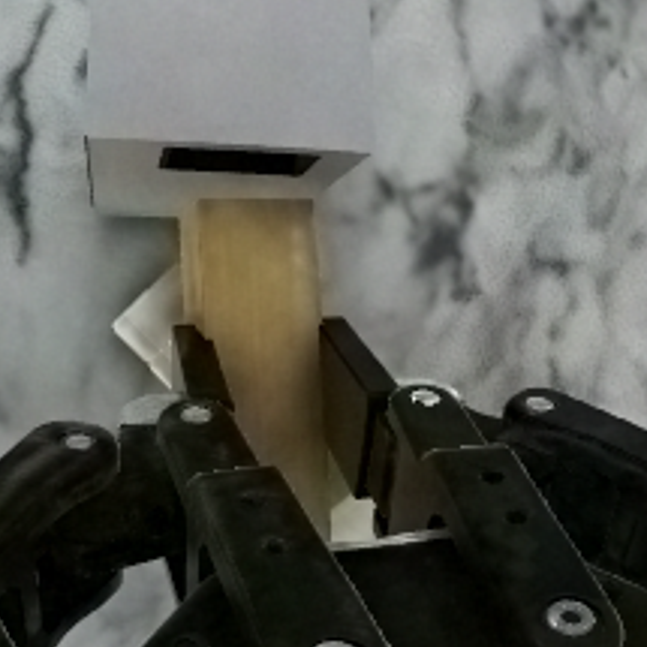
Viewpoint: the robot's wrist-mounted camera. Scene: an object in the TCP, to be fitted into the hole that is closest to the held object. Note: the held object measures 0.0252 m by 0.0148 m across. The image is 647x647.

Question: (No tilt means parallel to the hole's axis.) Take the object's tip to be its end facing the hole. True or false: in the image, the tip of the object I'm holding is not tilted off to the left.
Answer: False
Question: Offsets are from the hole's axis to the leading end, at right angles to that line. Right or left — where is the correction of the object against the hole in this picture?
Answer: Left
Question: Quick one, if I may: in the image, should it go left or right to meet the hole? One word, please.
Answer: left
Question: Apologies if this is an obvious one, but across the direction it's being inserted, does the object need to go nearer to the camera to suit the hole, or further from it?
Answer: nearer
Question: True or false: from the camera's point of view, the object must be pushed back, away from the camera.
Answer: False
